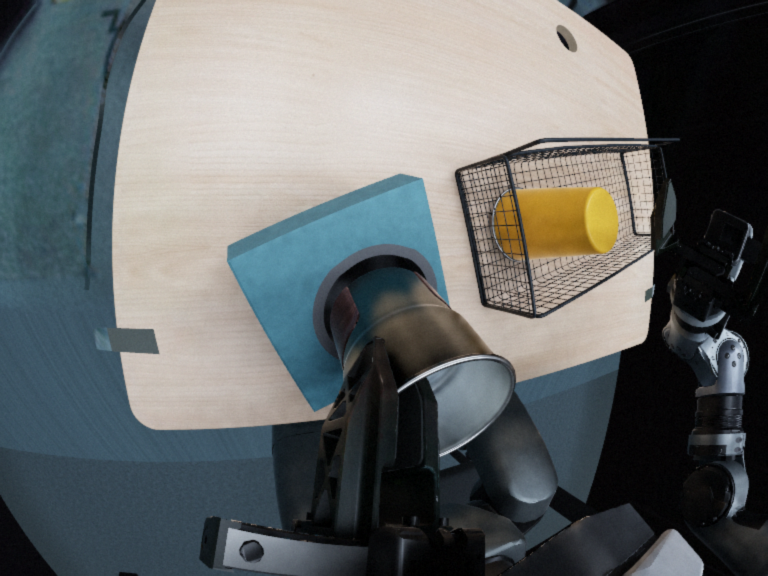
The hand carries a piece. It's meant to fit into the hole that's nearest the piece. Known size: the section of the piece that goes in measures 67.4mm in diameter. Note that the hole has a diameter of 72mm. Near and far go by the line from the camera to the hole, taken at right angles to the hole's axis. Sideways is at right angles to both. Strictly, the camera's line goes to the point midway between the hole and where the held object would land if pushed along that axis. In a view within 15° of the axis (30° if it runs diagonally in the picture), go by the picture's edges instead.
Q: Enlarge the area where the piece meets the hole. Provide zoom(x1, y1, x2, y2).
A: zoom(200, 110, 480, 390)
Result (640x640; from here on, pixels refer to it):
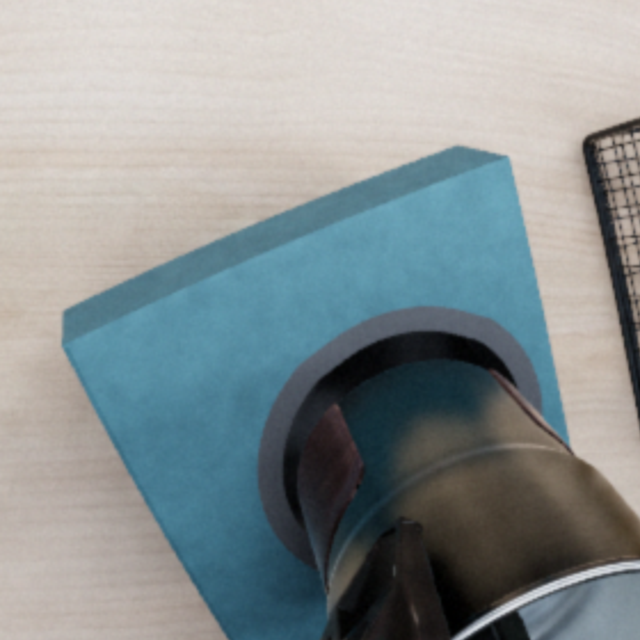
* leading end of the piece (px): [416, 461]
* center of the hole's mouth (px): [410, 453]
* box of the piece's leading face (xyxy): [296, 357, 525, 553]
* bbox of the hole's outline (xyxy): [283, 331, 522, 563]
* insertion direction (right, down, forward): [-0.41, -0.39, 0.82]
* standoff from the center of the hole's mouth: 5.4 mm
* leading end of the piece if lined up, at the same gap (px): [418, 462]
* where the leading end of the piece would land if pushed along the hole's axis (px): [407, 452]
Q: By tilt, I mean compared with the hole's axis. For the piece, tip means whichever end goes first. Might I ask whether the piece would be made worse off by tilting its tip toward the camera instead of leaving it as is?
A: Yes
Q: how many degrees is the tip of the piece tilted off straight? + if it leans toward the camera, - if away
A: +4°
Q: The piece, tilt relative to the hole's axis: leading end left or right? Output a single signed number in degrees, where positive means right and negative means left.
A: 9
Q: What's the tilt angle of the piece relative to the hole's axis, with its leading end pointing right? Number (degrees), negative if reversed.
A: 9
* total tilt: 10 deg
